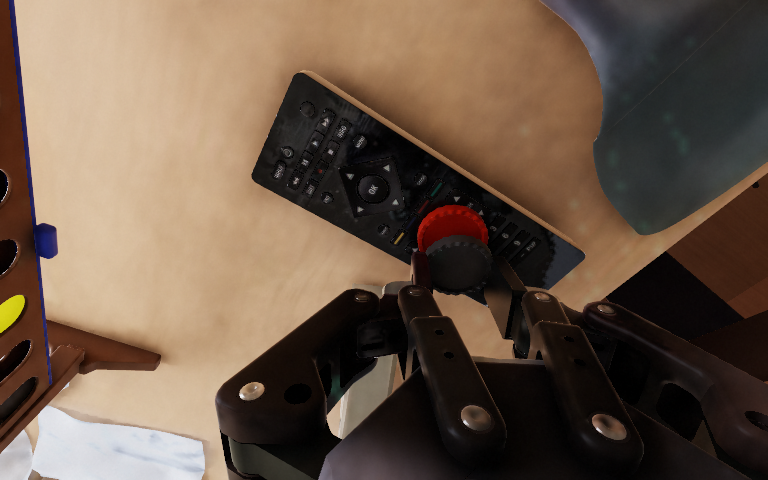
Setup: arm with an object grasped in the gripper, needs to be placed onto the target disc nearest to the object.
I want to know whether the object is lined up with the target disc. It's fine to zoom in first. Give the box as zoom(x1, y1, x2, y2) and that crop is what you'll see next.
zoom(380, 160, 530, 310)
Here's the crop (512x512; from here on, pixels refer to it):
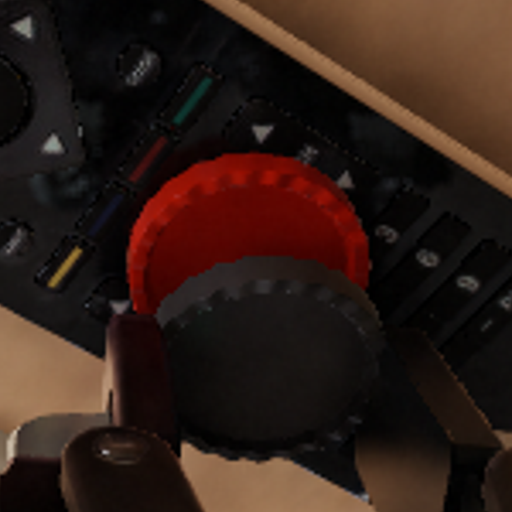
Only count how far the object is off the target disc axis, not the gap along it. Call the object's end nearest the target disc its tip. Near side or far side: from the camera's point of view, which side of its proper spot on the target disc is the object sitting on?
Far side
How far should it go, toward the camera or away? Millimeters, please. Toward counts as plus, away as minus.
+9.2 mm
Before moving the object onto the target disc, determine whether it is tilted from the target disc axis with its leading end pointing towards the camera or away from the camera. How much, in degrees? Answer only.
5 degrees towards
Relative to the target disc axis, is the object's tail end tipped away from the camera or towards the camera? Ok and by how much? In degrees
5 degrees away
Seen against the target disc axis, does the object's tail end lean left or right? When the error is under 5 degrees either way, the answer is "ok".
ok
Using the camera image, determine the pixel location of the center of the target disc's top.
[248, 278]
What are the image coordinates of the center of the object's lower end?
[260, 347]
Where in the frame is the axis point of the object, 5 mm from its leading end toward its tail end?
[264, 371]
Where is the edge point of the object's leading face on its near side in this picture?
[238, 255]
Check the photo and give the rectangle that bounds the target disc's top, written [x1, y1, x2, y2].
[129, 172, 369, 373]
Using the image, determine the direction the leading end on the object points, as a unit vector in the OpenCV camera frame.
[0.05, -0.60, 0.80]
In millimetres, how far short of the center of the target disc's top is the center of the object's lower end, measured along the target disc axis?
3.9 mm
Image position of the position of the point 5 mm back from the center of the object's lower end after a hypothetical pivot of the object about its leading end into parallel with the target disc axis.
[265, 369]
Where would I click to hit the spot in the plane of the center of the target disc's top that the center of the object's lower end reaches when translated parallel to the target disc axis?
[256, 331]
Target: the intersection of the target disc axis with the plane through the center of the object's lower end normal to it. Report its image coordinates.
[252, 293]
